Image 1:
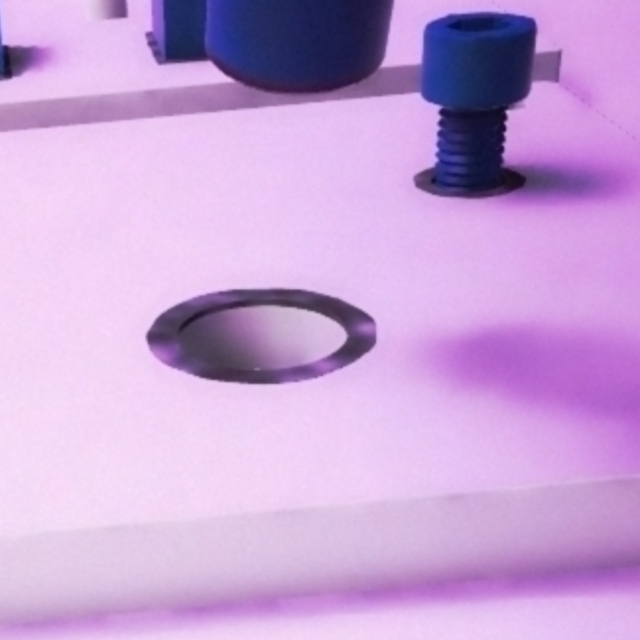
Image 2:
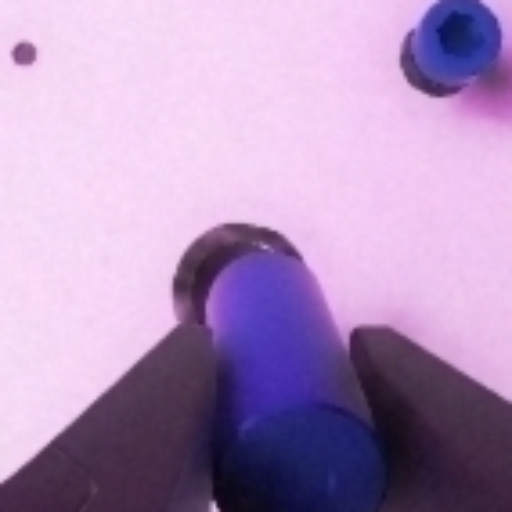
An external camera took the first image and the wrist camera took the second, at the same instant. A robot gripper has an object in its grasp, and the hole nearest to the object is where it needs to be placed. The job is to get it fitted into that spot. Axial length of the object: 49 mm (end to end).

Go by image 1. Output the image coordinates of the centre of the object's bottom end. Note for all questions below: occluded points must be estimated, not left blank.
[294, 51]

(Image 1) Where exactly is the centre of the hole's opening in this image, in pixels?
[261, 332]

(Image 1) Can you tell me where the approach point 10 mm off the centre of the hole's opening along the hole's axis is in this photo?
[261, 234]

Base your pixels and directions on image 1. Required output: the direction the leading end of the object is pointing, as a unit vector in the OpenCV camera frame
[0.03, 0.66, 0.75]

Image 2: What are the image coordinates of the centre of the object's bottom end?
[265, 307]

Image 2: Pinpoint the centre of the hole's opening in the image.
[242, 294]

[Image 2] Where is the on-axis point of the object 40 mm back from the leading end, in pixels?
[292, 439]

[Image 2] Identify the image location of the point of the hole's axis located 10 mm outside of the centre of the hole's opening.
[243, 296]

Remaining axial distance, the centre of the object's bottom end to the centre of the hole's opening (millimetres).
26.7 mm

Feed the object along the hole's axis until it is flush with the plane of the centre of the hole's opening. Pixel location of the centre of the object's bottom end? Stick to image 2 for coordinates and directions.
[259, 298]

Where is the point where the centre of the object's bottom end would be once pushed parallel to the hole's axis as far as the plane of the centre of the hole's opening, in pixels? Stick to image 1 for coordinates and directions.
[290, 333]

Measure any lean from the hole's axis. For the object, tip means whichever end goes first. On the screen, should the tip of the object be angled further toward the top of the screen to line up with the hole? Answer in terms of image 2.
No

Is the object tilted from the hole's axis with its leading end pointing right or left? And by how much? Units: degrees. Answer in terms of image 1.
left, 5°

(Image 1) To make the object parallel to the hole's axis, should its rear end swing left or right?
left
